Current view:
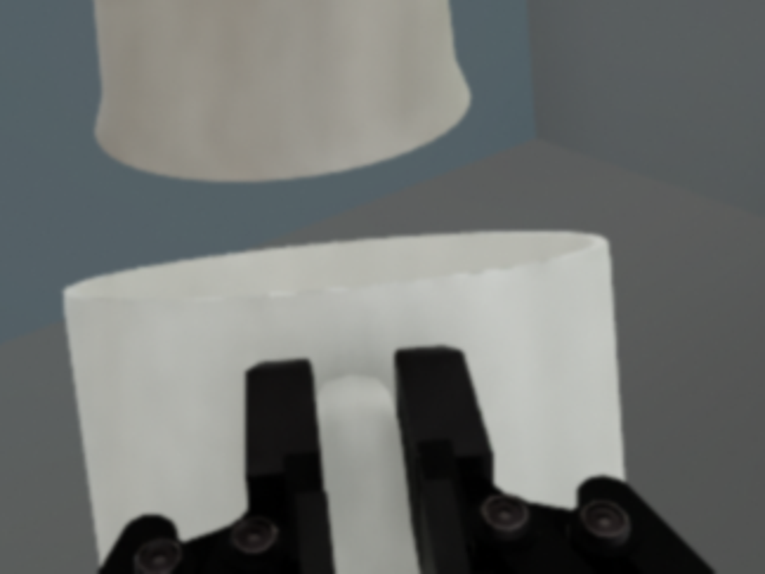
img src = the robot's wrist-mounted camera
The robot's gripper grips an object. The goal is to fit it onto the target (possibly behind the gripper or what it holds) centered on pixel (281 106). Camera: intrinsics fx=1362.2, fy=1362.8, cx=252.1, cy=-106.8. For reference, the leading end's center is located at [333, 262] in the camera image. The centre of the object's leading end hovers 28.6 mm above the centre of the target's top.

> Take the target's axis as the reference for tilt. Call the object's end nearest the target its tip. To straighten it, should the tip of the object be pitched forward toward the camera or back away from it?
The tip should be pitched forward toward the camera.
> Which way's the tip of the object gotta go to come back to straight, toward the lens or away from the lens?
Toward
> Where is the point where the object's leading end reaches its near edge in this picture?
[340, 290]
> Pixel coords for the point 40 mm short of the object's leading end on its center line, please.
[359, 512]
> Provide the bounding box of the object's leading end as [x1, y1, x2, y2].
[63, 231, 605, 301]
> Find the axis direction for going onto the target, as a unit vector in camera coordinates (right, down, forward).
[-0.10, -0.98, -0.18]
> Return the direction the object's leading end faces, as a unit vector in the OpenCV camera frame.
[-0.09, -0.98, 0.18]
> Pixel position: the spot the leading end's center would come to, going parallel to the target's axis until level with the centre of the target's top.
[317, 102]
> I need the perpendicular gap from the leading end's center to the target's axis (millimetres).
6.1 mm
